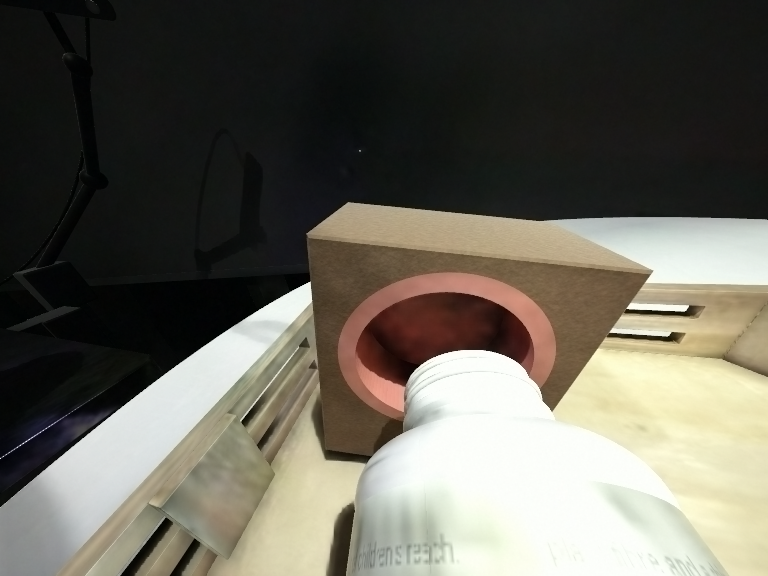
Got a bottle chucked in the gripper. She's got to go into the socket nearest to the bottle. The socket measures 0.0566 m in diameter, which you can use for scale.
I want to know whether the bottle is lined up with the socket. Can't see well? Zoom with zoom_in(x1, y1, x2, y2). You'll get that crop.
zoom_in(310, 186, 700, 576)
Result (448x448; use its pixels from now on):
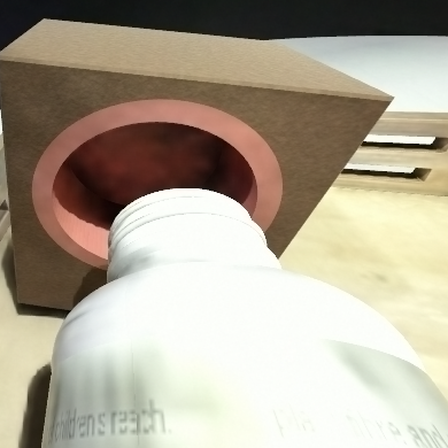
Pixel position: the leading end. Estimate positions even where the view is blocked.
(178, 233)
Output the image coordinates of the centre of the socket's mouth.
(149, 207)
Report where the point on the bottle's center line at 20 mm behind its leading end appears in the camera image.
(200, 325)
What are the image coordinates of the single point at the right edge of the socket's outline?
(257, 195)
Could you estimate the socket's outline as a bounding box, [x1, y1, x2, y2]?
[51, 122, 256, 267]
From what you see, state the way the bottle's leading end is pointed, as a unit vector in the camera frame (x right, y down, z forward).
[0.08, -0.54, 0.84]
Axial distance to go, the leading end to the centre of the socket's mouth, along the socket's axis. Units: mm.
8.1 mm
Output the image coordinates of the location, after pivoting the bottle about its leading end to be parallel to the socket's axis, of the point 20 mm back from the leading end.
(200, 322)
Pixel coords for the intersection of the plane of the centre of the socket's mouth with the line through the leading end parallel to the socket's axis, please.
(172, 209)
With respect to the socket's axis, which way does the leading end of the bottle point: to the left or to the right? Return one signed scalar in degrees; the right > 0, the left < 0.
0
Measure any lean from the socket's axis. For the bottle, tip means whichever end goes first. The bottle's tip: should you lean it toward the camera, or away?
away
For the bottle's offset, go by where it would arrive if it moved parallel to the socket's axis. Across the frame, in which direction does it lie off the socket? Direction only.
right
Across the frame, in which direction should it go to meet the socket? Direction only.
left
